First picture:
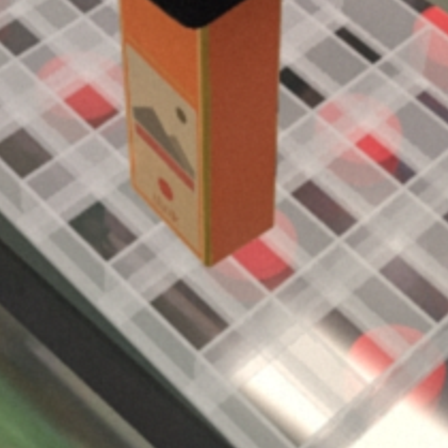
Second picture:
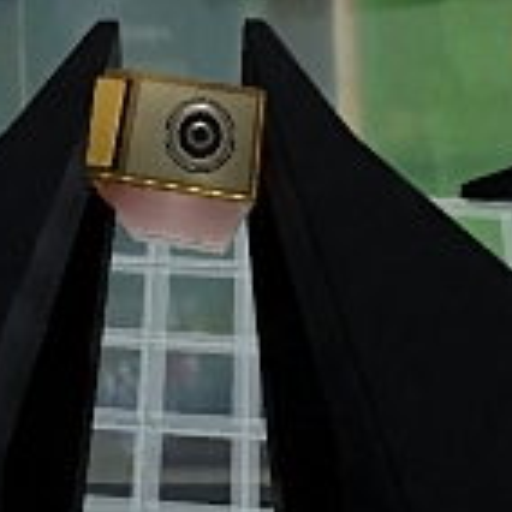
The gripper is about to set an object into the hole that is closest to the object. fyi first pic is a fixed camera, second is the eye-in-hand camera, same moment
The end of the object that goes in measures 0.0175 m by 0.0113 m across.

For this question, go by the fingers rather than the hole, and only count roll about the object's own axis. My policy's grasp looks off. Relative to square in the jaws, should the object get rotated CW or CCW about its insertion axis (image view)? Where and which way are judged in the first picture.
CCW
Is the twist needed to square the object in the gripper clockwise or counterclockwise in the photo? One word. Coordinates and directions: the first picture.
counterclockwise
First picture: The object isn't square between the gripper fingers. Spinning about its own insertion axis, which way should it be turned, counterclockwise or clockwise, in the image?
counterclockwise
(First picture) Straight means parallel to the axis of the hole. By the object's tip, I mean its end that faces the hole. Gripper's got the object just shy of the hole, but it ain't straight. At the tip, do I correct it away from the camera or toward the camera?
Away
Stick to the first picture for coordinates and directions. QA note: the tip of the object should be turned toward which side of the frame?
Left
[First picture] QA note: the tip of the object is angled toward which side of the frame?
Right
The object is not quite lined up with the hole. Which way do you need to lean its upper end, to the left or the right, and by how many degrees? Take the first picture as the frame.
To the right, 2°
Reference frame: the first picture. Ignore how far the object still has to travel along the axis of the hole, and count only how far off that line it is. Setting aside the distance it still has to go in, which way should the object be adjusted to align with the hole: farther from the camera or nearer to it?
Farther
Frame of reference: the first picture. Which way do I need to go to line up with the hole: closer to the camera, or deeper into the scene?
Deeper into the scene.
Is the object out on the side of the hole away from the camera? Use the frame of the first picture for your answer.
No
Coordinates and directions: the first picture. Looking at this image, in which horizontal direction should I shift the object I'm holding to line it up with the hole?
To the left.
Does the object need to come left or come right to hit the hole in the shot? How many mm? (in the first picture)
Left, 1.4 mm
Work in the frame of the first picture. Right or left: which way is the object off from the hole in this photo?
It's off to the right.
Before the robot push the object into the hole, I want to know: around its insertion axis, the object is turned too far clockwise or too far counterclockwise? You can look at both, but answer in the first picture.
Too far clockwise
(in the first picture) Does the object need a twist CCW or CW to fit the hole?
It needs a 6° twist CCW.
